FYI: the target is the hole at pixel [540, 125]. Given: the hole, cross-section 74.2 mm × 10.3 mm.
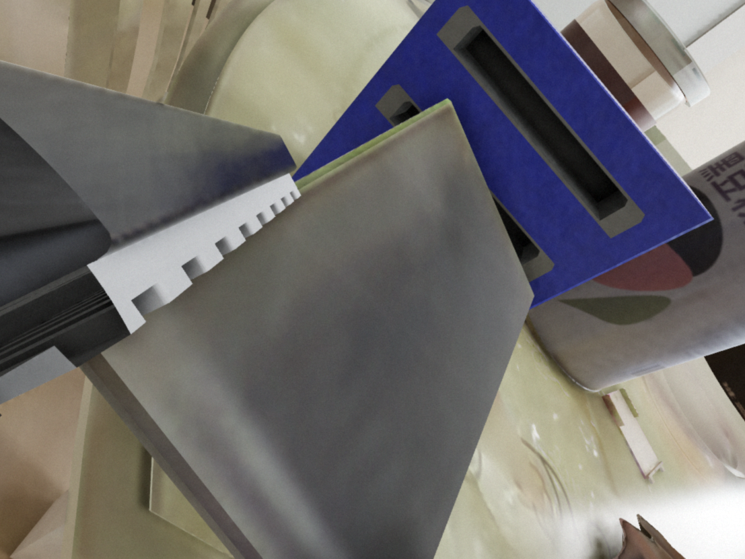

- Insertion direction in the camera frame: [0.41, -0.41, 0.81]
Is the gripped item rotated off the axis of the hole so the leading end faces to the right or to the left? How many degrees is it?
Right, 4.5 degrees
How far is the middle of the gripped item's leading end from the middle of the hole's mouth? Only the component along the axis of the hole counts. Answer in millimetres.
Hard to tell when looking along the axis: roughly 15 to 30 mm. A look from the side would settle it.
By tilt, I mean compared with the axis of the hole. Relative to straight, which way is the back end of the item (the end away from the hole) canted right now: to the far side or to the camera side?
Far side
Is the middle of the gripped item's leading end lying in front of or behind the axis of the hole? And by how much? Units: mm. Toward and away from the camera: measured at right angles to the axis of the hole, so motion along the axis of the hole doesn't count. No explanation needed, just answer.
Behind, 25 mm
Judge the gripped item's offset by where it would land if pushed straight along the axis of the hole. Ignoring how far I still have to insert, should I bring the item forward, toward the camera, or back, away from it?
I should bring it forward.
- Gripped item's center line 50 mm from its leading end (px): (418, 297)
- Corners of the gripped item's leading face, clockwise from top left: (432, 105), (451, 96), (536, 296), (517, 298)
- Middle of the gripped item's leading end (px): (487, 206)
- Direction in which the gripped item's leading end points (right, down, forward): [0.51, -0.47, 0.72]
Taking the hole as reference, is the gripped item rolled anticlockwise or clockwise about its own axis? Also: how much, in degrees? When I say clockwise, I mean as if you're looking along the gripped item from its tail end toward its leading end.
Clockwise, 18.1 degrees
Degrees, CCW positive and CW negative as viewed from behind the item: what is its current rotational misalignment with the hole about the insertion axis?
-18.1°
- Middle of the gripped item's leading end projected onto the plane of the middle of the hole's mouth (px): (496, 188)
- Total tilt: 8.3 degrees
